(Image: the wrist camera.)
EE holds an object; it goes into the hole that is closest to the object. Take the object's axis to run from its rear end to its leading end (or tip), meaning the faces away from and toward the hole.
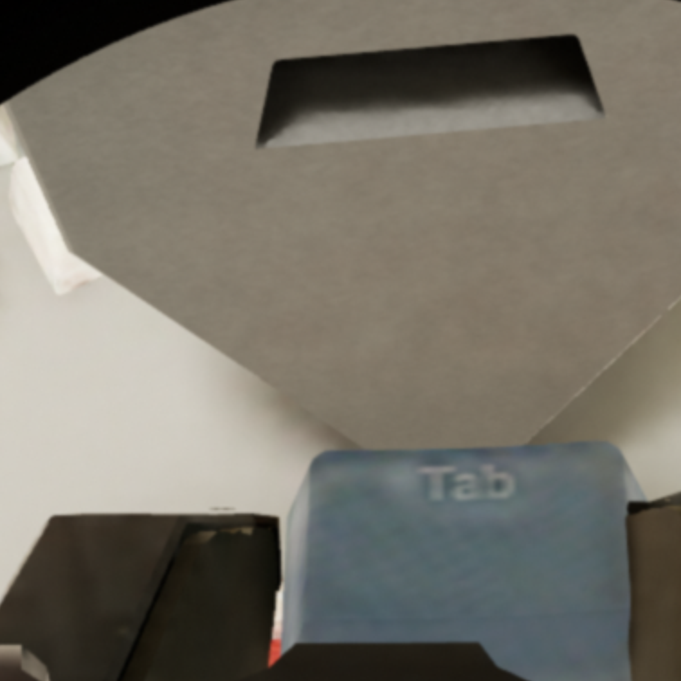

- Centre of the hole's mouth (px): [428, 92]
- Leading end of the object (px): [466, 469]
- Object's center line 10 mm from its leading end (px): [470, 585]
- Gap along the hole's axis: 33.1 mm
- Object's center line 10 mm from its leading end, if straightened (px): [479, 594]
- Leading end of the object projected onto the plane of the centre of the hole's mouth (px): [429, 108]

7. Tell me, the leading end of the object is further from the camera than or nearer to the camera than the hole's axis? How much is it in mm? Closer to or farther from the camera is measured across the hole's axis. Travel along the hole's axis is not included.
Further, 2.2 mm

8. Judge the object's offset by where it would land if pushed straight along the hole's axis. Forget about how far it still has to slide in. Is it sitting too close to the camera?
No

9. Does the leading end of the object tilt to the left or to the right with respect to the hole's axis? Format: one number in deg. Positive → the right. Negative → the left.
3

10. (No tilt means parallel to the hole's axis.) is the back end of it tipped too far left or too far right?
left

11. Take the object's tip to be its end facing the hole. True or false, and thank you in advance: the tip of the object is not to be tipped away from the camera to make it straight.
True

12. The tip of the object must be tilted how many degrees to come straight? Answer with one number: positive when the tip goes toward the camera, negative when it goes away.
+10°
